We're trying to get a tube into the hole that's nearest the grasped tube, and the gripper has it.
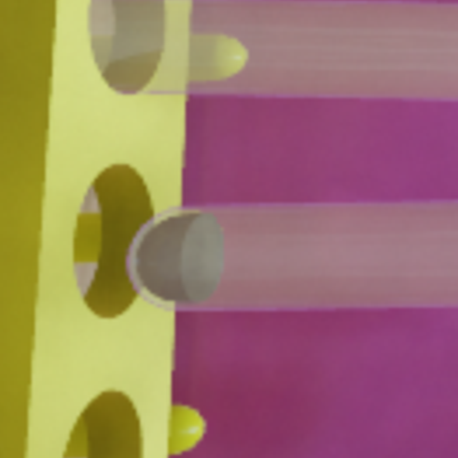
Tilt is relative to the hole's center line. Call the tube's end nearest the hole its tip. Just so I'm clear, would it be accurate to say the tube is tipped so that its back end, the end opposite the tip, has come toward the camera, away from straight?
Yes
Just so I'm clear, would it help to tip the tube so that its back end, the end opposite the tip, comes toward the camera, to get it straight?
No
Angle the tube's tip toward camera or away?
toward
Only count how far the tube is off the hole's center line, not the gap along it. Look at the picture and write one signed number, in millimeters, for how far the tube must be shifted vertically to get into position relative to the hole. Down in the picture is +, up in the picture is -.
-2.7 mm
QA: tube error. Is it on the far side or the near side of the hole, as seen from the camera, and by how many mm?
Near side, 1.7 mm
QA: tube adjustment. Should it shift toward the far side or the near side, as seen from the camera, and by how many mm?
Far side, 1.7 mm
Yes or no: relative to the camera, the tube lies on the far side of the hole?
No
